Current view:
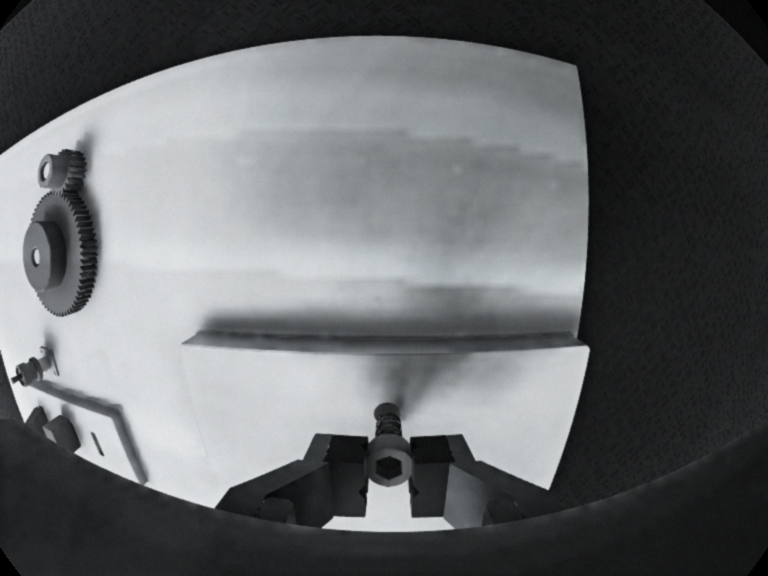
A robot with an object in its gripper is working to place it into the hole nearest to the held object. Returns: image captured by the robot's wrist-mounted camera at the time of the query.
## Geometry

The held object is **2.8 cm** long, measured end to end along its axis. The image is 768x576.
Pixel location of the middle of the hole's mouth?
x=387, y=413

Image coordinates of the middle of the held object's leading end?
x=388, y=423

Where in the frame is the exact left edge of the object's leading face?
x=376, y=423

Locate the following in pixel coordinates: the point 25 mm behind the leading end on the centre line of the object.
x=389, y=461

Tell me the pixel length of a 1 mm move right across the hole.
3.0

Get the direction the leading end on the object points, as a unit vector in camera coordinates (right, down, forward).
[0.01, -0.02, 1.00]

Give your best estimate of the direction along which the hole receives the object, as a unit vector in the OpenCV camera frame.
[-0.01, -0.18, 0.98]

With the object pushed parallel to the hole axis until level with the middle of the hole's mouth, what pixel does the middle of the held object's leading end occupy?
x=388, y=419

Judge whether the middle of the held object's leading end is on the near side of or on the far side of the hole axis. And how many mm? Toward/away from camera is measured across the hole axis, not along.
Far side, 2.3 mm

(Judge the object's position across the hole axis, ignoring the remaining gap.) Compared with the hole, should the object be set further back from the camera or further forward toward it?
Further forward

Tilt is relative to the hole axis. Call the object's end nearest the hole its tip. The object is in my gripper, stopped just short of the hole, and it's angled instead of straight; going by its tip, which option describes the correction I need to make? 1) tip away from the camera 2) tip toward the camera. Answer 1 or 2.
2

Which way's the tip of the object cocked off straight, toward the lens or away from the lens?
Away

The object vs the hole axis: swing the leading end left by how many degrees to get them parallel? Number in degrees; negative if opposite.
1

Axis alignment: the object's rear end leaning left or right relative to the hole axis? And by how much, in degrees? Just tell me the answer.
Left, 1°
